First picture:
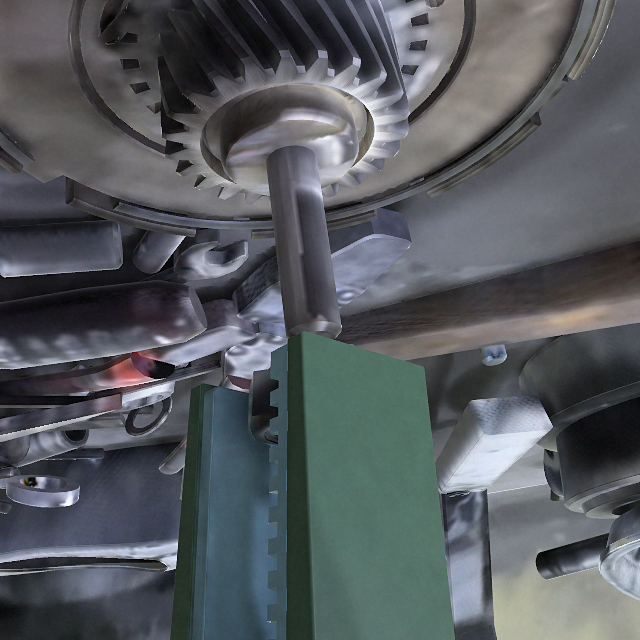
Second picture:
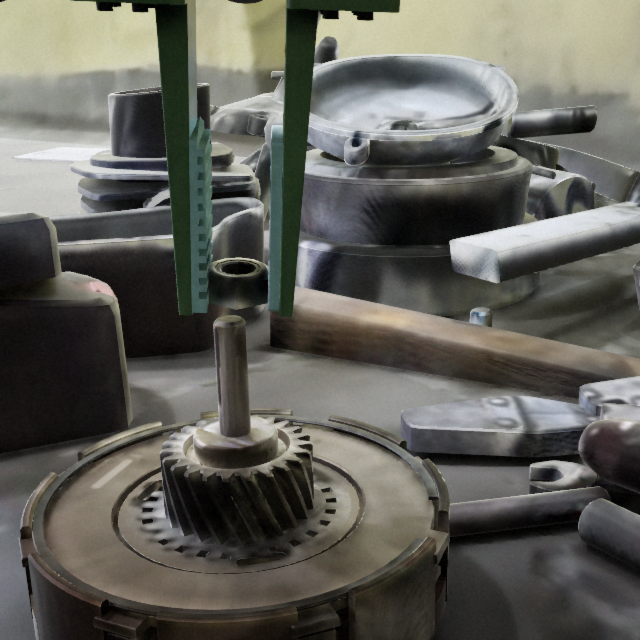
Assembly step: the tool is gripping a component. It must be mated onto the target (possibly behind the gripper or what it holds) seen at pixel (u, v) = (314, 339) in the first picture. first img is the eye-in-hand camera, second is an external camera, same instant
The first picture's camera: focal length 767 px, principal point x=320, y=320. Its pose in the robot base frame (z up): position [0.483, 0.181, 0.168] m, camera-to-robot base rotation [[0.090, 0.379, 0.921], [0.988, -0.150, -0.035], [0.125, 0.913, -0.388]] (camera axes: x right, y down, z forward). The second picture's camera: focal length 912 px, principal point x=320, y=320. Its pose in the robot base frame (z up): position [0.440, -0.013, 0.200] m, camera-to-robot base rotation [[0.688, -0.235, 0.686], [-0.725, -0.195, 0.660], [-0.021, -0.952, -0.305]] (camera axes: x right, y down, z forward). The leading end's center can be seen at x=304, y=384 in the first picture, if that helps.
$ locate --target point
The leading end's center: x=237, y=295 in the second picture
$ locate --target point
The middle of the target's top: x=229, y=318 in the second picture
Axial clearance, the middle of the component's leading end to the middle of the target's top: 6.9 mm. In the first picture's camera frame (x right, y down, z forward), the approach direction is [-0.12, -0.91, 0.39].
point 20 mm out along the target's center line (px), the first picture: x=330, y=461
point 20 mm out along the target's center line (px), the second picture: x=225, y=249
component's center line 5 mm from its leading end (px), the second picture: x=237, y=279
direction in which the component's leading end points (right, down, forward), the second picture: [-0.04, 0.91, 0.41]
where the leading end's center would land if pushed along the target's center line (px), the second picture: x=238, y=319
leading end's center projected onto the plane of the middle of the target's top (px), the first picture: x=299, y=344
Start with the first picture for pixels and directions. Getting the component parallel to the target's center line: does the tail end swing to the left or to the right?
right
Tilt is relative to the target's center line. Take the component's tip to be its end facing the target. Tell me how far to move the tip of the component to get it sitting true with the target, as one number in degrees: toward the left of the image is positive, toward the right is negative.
7°
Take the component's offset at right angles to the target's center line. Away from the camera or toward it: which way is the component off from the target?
away
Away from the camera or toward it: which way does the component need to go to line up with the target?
toward
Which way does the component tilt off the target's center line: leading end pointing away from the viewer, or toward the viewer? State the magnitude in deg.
2° away
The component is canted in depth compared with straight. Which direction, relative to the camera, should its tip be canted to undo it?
Toward the camera
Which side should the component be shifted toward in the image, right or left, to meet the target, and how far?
Right, 2.6 mm
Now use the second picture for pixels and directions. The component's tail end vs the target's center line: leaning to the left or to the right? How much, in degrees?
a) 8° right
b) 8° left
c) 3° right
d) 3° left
c
